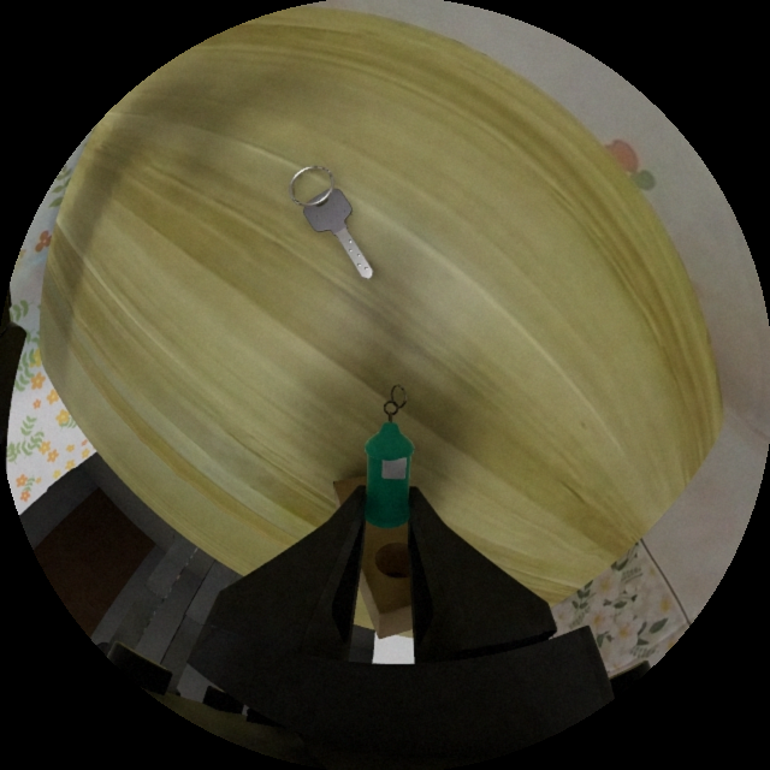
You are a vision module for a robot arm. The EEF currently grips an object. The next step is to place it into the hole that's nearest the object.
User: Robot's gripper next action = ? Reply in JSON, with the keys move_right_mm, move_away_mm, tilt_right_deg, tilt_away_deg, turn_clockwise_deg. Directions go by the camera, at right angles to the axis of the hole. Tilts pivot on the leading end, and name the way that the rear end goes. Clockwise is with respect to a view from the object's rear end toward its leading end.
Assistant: {"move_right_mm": 6.6, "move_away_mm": 0.8, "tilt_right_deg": 1, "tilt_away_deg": -8, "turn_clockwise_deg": 0}
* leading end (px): [386, 514]
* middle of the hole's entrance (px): [398, 559]
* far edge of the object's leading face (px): [388, 501]
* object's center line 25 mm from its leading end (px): [388, 460]
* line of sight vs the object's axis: 52°
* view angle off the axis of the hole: 34°
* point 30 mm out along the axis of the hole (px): [402, 521]
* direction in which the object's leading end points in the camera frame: [-0.03, 0.98, 0.18]
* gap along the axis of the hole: 35 mm
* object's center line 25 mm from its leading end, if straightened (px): [389, 465]
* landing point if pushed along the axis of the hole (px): [384, 560]
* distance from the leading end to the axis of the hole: 7 mm
